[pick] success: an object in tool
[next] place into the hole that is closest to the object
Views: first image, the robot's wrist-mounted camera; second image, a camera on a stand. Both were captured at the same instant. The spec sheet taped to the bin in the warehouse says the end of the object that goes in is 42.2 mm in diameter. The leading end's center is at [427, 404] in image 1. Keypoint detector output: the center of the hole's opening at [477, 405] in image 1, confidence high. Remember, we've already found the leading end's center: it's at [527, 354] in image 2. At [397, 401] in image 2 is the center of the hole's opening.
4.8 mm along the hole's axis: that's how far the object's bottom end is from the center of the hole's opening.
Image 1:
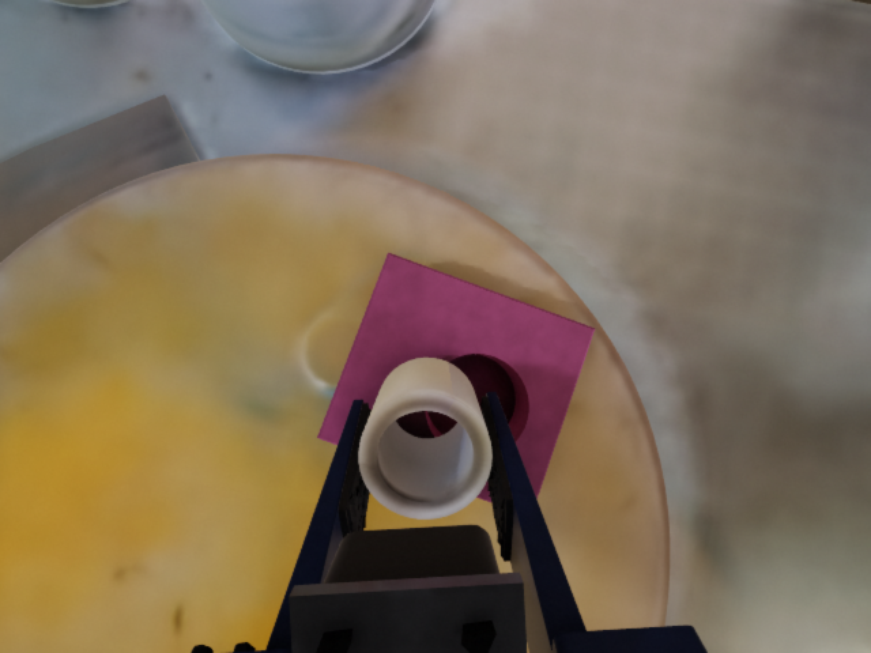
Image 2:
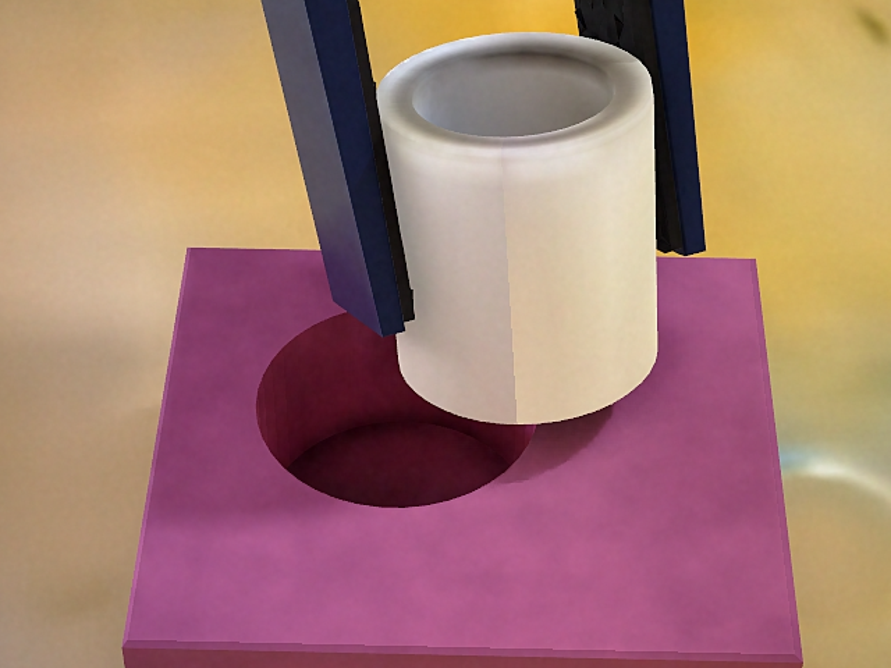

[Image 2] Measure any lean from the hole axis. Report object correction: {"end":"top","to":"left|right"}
{"end":"top","to":"right"}

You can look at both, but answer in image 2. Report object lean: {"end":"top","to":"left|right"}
{"end":"top","to":"left"}

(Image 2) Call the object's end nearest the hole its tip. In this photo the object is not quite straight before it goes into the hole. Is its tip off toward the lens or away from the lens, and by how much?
Toward the lens, 12°

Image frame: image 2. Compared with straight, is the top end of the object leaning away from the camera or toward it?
Away

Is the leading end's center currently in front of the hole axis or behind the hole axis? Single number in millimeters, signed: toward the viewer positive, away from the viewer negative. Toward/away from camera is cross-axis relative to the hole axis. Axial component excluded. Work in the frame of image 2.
-6.4

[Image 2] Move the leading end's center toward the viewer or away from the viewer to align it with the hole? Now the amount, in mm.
6.4 mm toward

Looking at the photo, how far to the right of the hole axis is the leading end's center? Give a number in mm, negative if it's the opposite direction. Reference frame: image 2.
21.1

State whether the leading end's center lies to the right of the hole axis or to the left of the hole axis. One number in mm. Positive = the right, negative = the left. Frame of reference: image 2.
21.1
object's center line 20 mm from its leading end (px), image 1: [426, 423]
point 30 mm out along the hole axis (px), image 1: [486, 416]
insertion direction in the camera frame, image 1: [-0.01, 0.07, 1.00]
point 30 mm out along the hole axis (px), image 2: [395, 264]
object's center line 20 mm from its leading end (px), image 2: [521, 247]
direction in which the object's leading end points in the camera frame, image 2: [0.07, 0.85, 0.52]
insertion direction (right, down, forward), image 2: [-0.01, 0.72, 0.69]
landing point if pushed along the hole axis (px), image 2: [526, 375]
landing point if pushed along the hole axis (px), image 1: [427, 403]
